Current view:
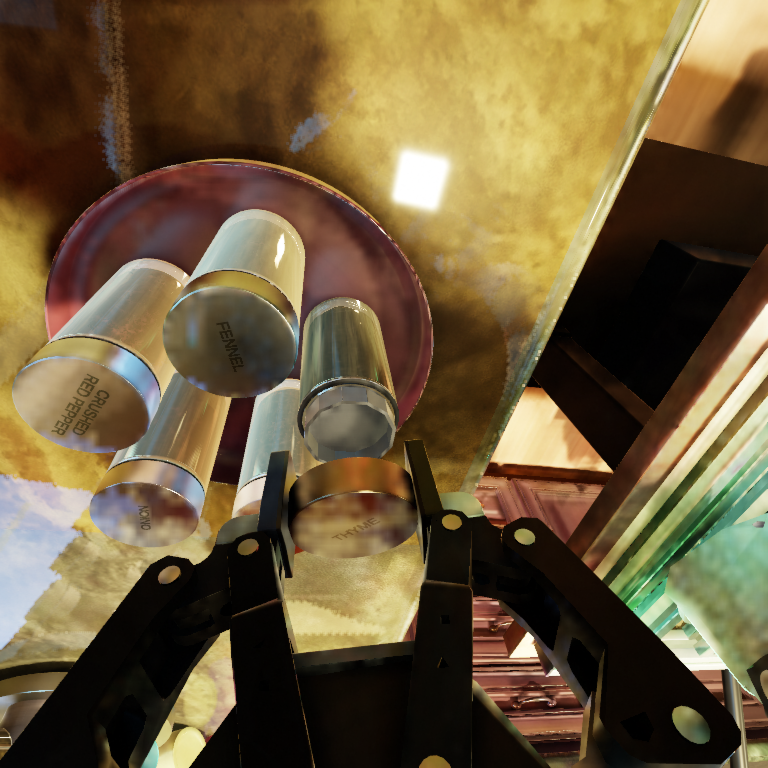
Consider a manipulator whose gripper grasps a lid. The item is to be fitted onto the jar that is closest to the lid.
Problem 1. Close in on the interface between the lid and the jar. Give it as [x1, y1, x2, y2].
[260, 360, 480, 580]
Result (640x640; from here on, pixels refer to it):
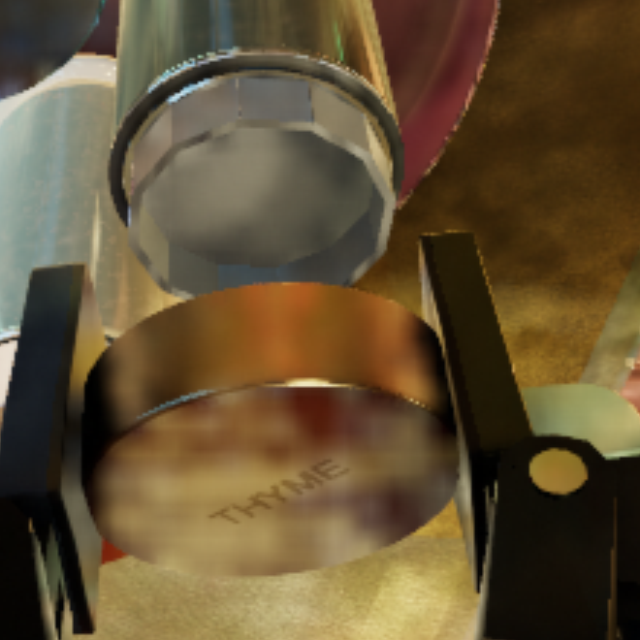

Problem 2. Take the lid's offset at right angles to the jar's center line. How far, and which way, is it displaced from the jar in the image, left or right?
1 mm left

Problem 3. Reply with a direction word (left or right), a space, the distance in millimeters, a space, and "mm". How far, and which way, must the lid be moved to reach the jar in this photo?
right 1 mm

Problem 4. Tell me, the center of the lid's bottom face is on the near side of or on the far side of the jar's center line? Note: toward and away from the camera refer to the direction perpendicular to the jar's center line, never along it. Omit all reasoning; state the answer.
near side

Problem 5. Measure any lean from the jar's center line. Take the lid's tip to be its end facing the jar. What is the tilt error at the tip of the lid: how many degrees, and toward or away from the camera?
9° toward the camera

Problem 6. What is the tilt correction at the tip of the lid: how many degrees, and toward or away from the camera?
9° away from the camera

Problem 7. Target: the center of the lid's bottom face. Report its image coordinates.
(269, 391)

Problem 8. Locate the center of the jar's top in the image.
(262, 223)

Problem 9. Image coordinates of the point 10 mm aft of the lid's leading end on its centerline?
(276, 468)

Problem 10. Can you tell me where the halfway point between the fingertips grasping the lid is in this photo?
(265, 303)

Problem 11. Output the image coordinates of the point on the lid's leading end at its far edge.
(275, 481)

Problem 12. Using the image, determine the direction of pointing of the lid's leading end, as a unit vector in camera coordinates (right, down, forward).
[-0.12, -0.70, 0.71]

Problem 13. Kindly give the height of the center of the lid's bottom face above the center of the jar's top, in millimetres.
32 mm

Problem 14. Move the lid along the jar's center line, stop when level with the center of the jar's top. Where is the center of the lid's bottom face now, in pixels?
(256, 210)

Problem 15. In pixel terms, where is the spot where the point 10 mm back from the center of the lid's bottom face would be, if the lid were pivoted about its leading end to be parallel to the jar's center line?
(274, 460)
